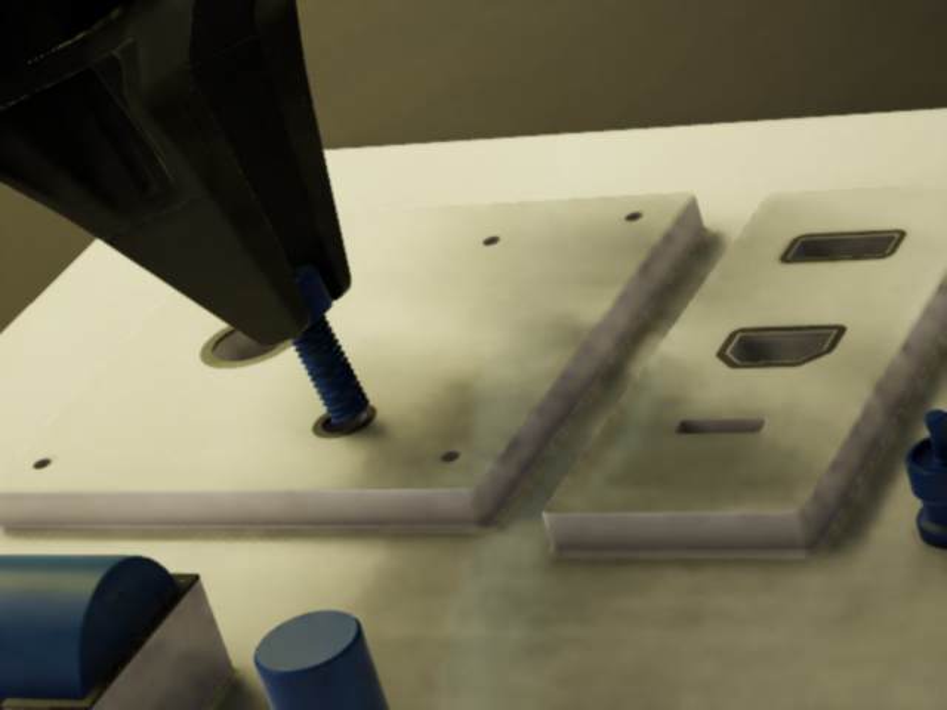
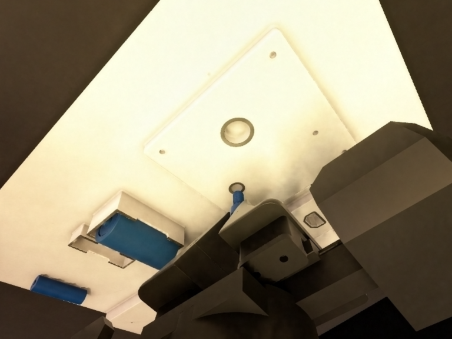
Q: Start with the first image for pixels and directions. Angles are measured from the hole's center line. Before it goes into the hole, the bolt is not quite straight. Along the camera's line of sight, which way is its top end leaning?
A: Away from the camera
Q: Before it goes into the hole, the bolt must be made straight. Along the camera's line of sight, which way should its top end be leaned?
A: Toward the camera
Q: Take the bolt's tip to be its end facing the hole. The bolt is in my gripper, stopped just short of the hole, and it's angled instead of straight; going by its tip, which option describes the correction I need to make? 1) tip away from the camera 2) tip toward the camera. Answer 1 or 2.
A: 1
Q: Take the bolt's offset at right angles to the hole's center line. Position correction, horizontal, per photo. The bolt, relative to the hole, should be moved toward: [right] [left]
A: Left
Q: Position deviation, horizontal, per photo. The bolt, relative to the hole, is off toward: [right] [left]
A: Right
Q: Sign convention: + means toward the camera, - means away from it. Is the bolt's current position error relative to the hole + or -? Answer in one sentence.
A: The error is +.
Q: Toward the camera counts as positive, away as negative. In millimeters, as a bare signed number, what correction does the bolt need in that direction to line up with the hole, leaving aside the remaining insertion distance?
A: -3.8
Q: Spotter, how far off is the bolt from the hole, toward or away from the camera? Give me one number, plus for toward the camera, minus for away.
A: +3.8 mm
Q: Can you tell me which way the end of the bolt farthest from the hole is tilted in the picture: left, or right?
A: Left
